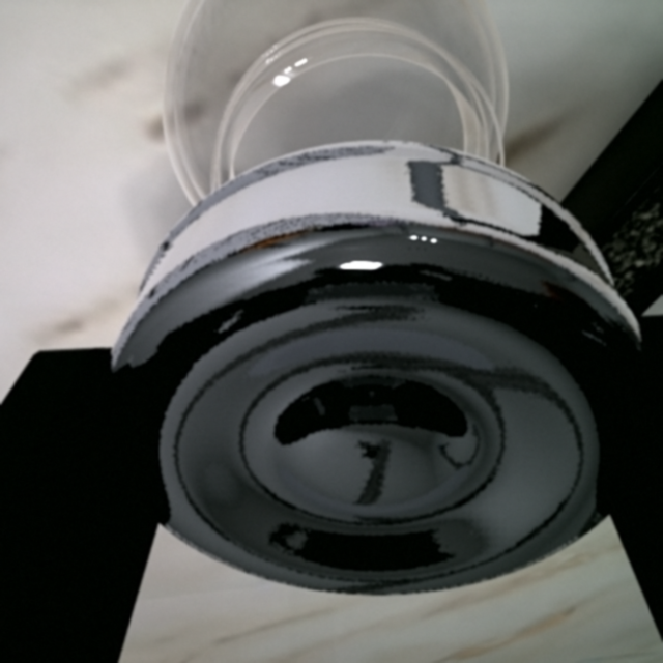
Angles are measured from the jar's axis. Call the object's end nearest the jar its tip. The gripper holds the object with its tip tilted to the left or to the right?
The tip is tilted to the right.
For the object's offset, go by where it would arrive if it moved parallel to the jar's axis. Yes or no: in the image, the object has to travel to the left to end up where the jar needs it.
No
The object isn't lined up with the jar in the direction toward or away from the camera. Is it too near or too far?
Too far
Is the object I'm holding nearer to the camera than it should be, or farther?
It's farther than it should be.
